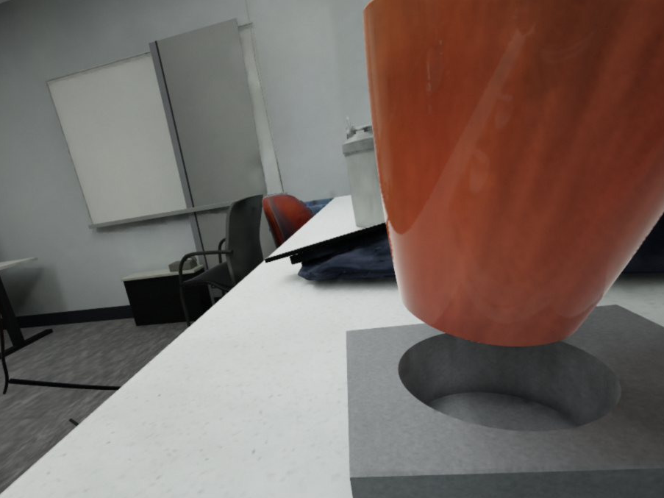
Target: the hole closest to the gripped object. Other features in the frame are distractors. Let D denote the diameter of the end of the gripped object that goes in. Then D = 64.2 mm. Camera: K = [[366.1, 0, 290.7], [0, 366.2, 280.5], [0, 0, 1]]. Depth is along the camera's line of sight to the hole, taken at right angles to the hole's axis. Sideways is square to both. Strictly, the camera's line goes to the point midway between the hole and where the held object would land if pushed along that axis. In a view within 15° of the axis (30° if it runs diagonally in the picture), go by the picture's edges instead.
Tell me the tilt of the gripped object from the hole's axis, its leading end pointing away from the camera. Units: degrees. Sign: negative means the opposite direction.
6.7
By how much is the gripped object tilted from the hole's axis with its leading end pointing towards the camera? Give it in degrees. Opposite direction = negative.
-6.7
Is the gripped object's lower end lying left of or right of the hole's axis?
Left
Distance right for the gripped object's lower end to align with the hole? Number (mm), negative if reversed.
3.5
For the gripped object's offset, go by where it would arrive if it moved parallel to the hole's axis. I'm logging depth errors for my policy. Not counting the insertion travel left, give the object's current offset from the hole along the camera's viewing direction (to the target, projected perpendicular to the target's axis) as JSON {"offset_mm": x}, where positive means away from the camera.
{"offset_mm": -7.4}
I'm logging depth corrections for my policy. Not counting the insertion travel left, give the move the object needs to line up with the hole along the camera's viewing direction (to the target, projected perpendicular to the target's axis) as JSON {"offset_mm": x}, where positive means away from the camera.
{"offset_mm": 7.4}
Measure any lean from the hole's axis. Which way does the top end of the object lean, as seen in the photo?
Right
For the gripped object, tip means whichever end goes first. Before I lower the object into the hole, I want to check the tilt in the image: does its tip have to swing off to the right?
Yes
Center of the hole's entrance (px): (495, 368)
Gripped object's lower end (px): (481, 301)
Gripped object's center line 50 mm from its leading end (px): (514, 132)
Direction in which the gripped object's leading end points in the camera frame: [0.05, 0.90, 0.43]
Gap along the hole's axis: 27.5 mm
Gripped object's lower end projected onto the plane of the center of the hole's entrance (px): (483, 378)
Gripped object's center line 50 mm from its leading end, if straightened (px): (476, 135)
